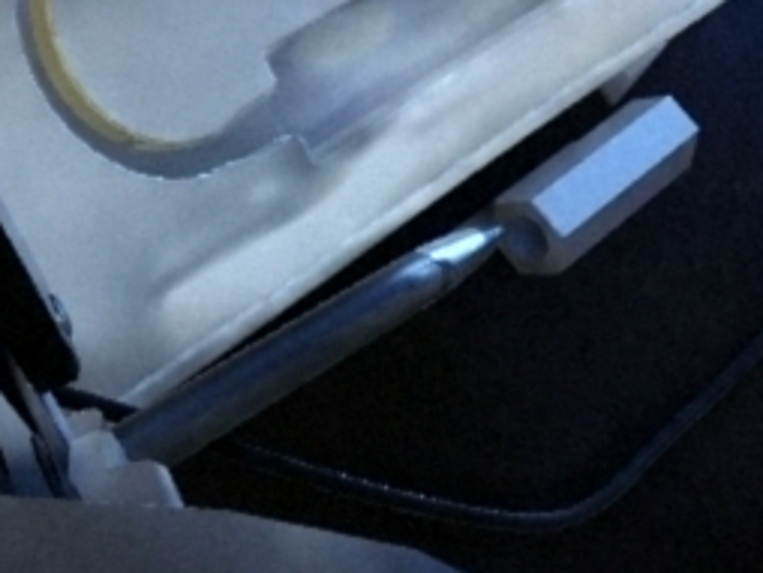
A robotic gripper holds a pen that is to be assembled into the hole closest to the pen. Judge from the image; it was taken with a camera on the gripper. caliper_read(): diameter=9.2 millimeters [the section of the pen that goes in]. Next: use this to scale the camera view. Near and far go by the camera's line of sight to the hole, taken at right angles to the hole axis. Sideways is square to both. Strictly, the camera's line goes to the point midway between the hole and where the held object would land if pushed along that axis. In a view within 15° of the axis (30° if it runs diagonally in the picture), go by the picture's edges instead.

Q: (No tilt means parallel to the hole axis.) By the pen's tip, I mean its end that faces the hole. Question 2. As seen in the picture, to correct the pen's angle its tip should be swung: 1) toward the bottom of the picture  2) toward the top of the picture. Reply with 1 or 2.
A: 2
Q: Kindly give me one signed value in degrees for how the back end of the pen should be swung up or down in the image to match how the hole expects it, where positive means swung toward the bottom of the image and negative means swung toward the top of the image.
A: +4°
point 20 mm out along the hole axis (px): [456, 293]
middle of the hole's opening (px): [526, 239]
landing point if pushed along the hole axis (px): [511, 220]
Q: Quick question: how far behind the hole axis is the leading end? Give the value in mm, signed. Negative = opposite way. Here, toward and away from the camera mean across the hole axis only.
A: 0.1
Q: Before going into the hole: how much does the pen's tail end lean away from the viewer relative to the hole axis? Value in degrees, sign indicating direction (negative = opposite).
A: -9
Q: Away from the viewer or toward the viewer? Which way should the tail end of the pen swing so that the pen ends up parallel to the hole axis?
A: away
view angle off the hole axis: 49 degrees
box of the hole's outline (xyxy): [504, 215, 548, 262]
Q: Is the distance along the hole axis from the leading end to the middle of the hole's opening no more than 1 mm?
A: no
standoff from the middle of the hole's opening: 4.6 mm
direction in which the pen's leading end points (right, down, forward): [0.68, -0.43, 0.60]
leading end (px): [495, 232]
